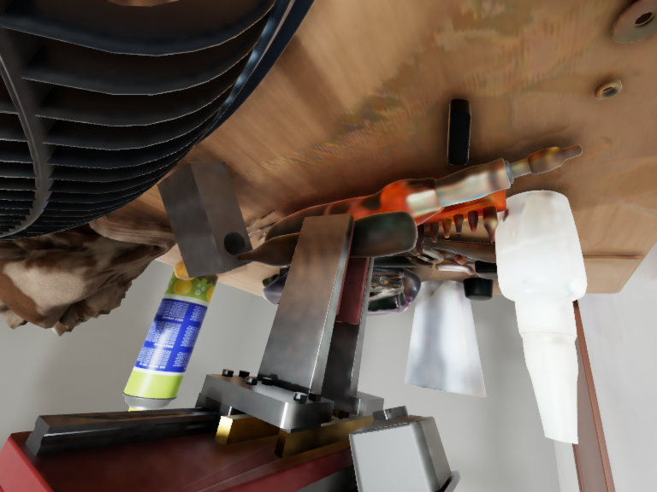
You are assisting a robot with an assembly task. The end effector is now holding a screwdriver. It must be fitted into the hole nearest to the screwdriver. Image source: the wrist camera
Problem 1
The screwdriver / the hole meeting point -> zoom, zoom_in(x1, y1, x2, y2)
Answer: zoom_in(200, 220, 300, 320)
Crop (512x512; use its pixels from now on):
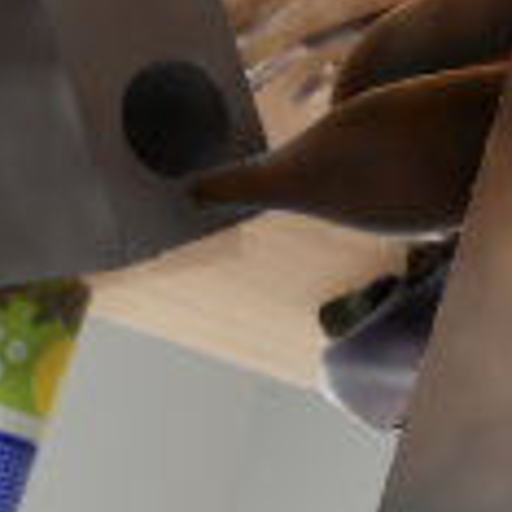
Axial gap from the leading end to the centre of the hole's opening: 0 mm
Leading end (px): [197, 193]
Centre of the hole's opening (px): [177, 119]
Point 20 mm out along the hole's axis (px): [280, 93]
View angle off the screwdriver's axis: 44°
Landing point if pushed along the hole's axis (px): [196, 194]
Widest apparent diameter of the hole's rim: 123 px
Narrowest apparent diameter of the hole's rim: 106 px
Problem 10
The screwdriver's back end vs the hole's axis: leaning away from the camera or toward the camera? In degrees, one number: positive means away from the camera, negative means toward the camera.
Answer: +10
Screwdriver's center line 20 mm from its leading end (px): [326, 172]
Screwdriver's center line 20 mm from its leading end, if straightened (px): [302, 173]
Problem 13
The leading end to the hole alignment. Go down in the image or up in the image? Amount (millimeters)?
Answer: 9 mm up
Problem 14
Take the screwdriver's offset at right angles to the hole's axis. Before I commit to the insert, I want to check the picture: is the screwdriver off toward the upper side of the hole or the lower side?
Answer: It's off toward the lower side in the picture.
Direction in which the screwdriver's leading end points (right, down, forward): [-0.86, 0.14, 0.48]
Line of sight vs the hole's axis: 33°
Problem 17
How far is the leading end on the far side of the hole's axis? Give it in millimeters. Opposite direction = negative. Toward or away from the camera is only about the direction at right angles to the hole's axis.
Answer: 0
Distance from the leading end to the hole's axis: 9 mm
